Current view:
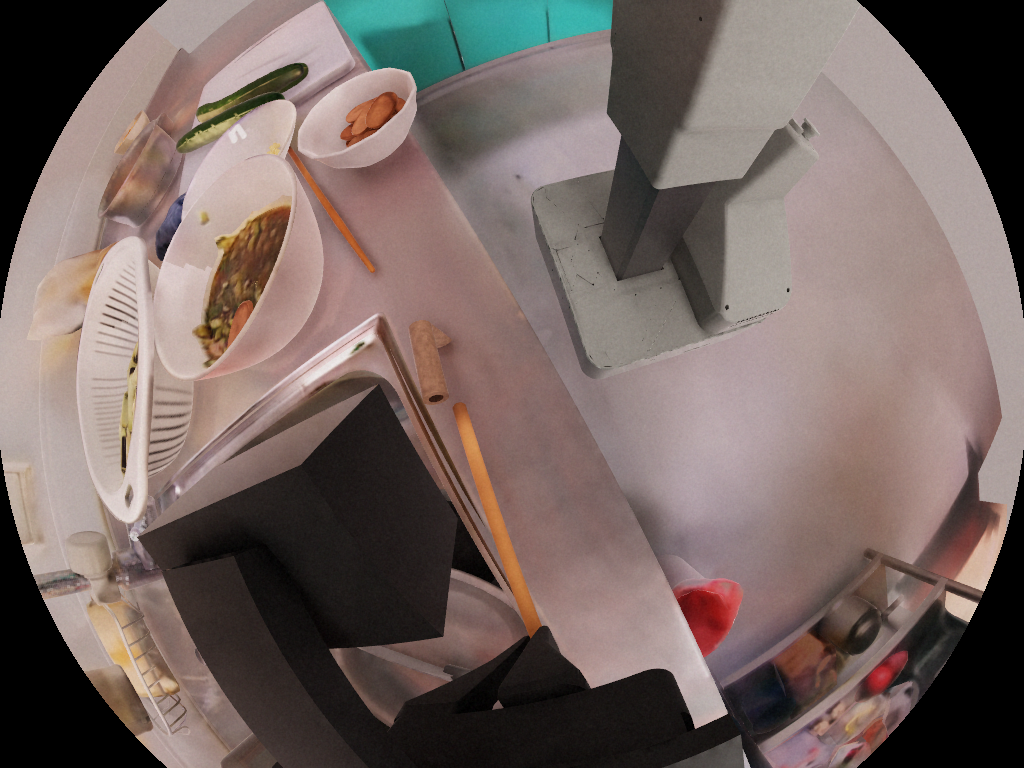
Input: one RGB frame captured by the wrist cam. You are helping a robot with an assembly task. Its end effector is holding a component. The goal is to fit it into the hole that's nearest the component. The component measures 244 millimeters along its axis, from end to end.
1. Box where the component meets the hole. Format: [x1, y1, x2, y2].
[390, 350, 500, 460]
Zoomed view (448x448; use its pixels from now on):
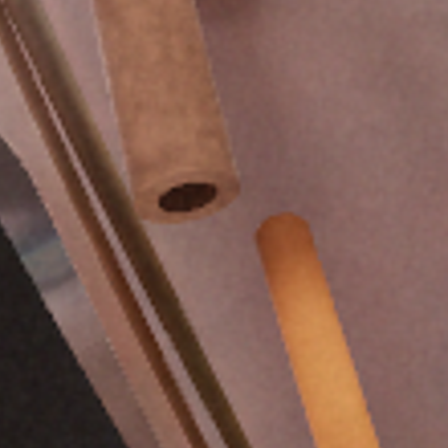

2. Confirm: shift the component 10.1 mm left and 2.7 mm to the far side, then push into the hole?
Yes. It's already straight, so go ahead.

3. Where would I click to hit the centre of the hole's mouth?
(187, 197)

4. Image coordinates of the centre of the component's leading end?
(278, 222)

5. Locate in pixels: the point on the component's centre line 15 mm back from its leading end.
(312, 333)

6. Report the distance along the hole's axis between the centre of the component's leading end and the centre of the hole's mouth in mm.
7.8 mm

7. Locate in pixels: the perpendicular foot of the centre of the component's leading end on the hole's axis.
(201, 252)

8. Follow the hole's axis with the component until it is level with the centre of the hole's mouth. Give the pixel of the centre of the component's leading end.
(263, 168)
